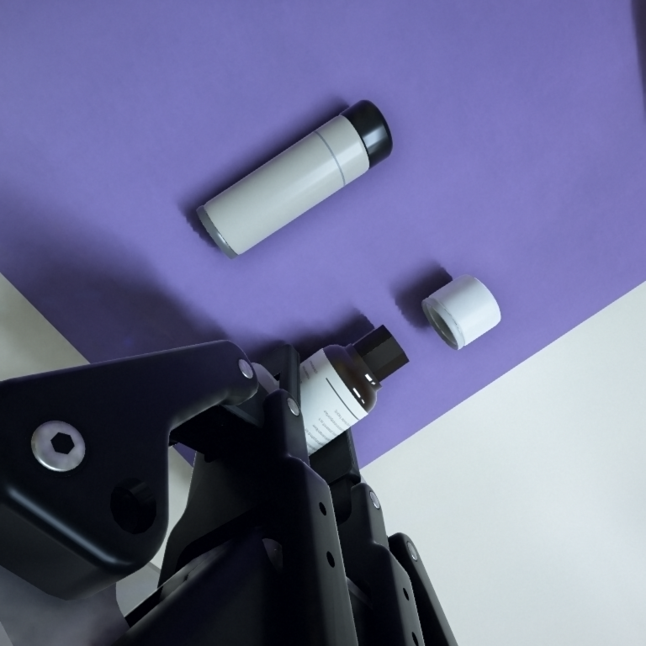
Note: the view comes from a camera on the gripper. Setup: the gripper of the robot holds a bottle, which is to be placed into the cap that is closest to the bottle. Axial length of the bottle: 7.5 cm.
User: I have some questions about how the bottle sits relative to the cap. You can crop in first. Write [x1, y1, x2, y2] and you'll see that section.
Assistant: [270, 200, 510, 440]
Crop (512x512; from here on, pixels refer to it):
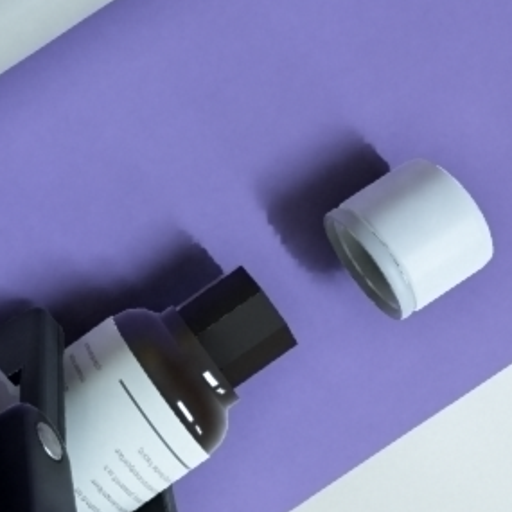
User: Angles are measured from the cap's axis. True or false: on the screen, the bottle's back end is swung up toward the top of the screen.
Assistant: False
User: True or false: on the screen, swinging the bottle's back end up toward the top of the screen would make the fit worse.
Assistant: False
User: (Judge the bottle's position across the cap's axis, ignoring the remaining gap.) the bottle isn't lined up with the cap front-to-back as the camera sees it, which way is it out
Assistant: forward, toward the camera
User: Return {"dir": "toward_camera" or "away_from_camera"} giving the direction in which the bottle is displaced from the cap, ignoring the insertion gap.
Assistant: {"dir": "toward_camera"}
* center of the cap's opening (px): (361, 267)
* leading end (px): (266, 303)
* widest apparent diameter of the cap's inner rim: 116 px
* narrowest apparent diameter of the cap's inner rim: 26 px
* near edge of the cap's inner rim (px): (373, 260)
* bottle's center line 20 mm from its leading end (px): (168, 373)
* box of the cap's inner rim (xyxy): [326, 219, 398, 315]
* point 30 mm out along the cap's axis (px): (211, 365)
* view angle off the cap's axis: 77 degrees
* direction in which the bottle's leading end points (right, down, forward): [0.81, -0.58, -0.03]
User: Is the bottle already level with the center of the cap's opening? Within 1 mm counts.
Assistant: no
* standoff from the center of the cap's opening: 16.7 mm
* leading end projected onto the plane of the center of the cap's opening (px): (351, 247)
